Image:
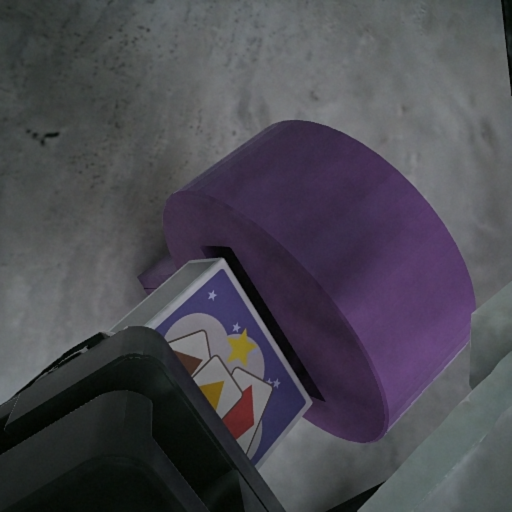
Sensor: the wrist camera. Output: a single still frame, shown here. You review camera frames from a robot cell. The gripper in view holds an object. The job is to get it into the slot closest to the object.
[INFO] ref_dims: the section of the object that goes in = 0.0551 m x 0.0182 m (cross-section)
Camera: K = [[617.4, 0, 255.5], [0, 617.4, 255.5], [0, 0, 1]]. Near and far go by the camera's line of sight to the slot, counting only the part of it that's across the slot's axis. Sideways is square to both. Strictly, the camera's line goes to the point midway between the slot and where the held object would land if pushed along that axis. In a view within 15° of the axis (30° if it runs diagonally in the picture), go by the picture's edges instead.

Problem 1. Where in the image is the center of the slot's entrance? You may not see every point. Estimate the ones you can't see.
(262, 323)

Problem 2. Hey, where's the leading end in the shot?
(253, 331)

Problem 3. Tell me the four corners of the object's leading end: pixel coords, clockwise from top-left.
(190, 258), (224, 255), (315, 402), (277, 394)

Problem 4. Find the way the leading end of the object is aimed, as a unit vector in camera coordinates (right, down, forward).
[0.63, -0.58, 0.52]

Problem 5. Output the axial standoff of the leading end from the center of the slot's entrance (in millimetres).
3.8

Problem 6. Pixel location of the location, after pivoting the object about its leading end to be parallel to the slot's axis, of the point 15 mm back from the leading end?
(216, 363)

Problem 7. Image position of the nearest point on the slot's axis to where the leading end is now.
(253, 331)

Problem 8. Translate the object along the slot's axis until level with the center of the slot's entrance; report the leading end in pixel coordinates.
(262, 323)

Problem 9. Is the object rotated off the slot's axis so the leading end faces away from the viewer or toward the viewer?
away

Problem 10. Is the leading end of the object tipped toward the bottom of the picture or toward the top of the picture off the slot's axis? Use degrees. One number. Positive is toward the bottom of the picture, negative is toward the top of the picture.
-3.9

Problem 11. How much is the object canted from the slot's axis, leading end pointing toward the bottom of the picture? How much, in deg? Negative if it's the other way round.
-3.9

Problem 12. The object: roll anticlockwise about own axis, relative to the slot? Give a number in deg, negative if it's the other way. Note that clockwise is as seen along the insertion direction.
-0.5
